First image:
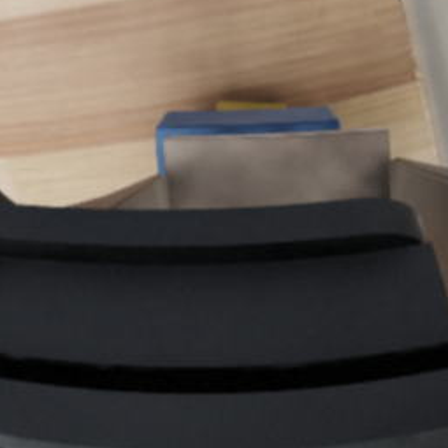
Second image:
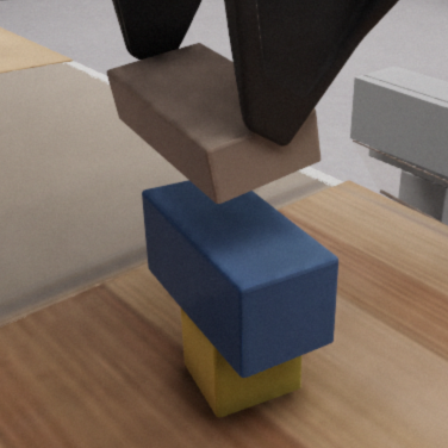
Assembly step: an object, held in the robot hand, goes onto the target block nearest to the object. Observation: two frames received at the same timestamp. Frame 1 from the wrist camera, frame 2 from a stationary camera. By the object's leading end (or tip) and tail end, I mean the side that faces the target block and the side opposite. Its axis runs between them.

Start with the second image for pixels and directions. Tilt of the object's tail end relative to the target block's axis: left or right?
Left
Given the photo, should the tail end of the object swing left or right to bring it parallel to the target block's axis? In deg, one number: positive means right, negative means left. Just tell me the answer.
8.6
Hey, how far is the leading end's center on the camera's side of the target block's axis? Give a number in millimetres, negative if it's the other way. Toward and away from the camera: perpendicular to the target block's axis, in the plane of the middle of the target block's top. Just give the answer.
-6.1
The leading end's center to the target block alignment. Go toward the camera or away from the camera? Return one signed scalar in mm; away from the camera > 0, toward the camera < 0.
-6.1
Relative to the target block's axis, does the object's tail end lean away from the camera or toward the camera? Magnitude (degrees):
5.1° toward
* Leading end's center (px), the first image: (277, 181)
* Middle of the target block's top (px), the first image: (249, 167)
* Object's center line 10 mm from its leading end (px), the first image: (279, 186)
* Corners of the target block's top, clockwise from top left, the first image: (154, 125), (341, 119), (343, 202), (159, 209)
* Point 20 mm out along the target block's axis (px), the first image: (250, 186)
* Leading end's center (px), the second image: (212, 137)
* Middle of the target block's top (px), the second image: (233, 220)
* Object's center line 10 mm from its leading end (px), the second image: (204, 101)
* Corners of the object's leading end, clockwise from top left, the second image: (117, 117), (208, 86), (323, 160), (217, 205)
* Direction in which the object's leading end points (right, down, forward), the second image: [0.08, 0.81, 0.58]
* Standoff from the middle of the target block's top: 21.0 mm
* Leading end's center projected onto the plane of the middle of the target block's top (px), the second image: (214, 210)
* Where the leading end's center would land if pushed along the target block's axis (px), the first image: (273, 161)
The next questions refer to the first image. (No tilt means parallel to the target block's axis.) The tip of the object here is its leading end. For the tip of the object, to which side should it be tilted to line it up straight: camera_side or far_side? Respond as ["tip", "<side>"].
["tip", "camera_side"]
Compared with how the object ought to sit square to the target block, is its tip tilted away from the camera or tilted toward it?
Away from the camera
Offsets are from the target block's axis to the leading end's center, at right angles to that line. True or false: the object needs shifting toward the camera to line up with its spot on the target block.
False
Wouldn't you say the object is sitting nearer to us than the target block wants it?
Yes
